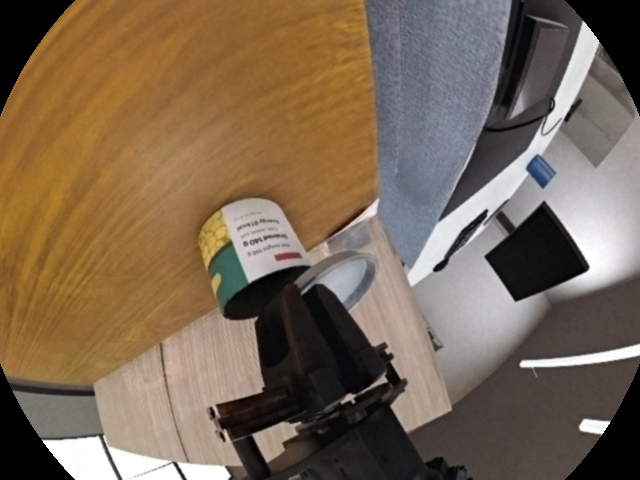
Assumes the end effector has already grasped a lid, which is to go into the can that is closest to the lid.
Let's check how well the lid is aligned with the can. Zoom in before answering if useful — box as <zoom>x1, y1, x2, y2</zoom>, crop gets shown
<zoom>100, 50, 430, 380</zoom>
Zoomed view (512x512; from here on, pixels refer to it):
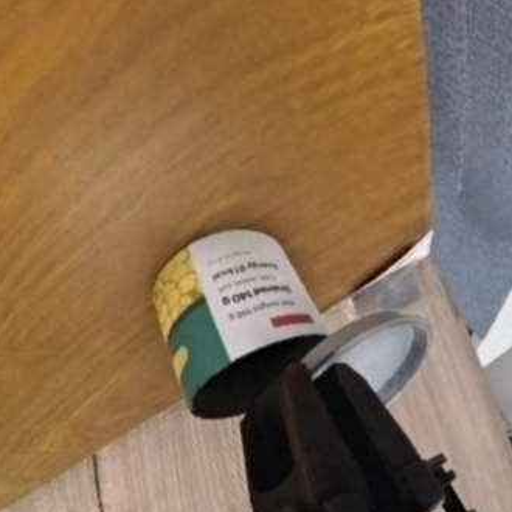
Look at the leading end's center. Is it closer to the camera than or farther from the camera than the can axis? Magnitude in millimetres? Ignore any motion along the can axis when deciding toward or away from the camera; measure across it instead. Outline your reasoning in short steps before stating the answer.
Leading end at (348,374), can at (265,382)
Gap along the axis ≈ 15.2 mm
Pushed straight in, it lands at (329,340)
Its miss has a component of 8.0 px closer to the camera
Scale that way ≈ 0.89 px/mm
Offset = 8.0 / 0.89 = 9.0 mm
=> Closer, 9.0 mm
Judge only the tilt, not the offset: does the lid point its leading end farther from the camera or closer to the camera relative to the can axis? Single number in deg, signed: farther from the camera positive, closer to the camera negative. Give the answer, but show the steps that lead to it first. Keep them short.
If it were straight, the lid would be seen about 76° from end-on
It's seen about 65° from end-on
Its tail end leans 76 - 65 = 11° closer to the camera, so its leading end points farther from the camera
=> 11
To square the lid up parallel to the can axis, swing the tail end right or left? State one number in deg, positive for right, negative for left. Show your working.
Leading end at (348,374)
10 mm back along its center line: (365,393)
If it were straight, that would be at (362,397)
The difference has a component of 3.0 px right
At about 2.81 px/mm, that's 3.0 / 2.81 = 1.1 mm
Its tail end leans asin(1.1 / 10) = 6° that way, so its leading end points left
=> -6
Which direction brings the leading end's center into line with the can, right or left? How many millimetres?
Left, 29.4 mm
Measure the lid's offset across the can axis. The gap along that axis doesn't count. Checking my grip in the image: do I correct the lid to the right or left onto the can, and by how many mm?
Left, 29.4 mm
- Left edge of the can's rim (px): (199,415)
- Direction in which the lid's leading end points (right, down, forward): [-0.56, -0.59, 0.58]
